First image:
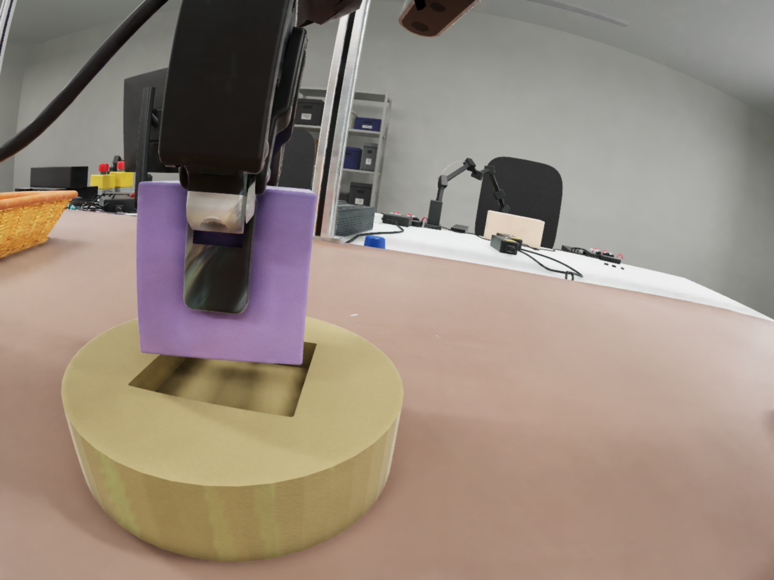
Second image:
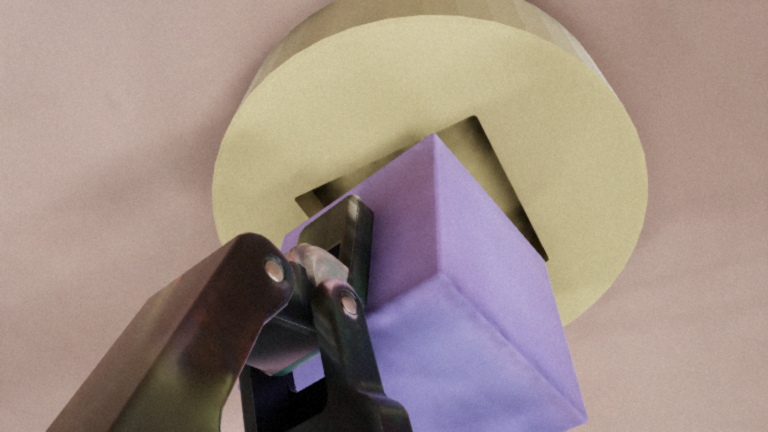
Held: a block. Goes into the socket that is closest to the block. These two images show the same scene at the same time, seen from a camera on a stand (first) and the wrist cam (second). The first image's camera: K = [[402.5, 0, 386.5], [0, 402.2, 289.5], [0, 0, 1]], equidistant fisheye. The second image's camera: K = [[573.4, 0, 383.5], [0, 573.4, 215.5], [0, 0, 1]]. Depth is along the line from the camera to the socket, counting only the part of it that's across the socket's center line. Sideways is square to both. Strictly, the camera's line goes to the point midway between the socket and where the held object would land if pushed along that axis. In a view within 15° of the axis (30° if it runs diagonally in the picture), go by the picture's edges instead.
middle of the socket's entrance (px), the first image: (231, 362)
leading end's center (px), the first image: (230, 330)
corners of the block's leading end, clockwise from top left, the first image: (180, 304), (299, 312), (302, 366), (139, 353)
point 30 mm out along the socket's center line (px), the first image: (231, 295)
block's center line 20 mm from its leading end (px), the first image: (231, 285)
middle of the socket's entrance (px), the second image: (425, 230)
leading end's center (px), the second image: (414, 247)
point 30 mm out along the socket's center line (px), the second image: (427, 291)
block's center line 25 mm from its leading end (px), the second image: (414, 301)
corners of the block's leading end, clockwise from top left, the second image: (283, 235), (433, 130), (545, 260), (399, 337)
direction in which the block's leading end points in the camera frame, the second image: [0.05, -0.58, 0.81]
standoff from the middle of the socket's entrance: 13.0 mm
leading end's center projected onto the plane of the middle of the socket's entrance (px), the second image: (414, 223)
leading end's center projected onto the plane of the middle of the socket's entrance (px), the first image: (230, 357)
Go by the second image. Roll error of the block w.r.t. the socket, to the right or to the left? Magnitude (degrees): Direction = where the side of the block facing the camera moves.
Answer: 10.8 degrees left
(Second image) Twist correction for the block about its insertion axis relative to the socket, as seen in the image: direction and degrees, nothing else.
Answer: clockwise 10.8°
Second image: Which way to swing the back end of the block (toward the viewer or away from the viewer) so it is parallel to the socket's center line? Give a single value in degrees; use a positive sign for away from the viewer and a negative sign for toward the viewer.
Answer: +1.1
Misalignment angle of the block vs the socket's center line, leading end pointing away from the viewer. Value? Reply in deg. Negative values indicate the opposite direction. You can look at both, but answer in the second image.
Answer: +1.1
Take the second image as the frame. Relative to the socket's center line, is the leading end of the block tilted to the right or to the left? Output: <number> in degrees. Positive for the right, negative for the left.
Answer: +0.6
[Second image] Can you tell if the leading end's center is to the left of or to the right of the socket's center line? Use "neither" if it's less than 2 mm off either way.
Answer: left
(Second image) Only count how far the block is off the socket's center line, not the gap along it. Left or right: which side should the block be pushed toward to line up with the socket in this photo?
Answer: right
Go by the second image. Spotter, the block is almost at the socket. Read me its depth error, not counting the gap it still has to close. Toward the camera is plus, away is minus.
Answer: +3.1 mm
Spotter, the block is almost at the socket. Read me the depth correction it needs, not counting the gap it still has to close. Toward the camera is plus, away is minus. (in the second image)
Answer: -3.1 mm
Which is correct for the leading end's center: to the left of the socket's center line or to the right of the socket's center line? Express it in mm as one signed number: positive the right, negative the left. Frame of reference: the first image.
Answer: -0.5
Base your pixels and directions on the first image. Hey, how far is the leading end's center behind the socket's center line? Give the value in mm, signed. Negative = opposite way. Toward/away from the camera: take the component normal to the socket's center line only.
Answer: +4.9
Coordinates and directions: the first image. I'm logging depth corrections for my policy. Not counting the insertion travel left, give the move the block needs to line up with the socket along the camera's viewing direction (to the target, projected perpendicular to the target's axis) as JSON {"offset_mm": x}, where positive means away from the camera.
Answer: {"offset_mm": -4.9}
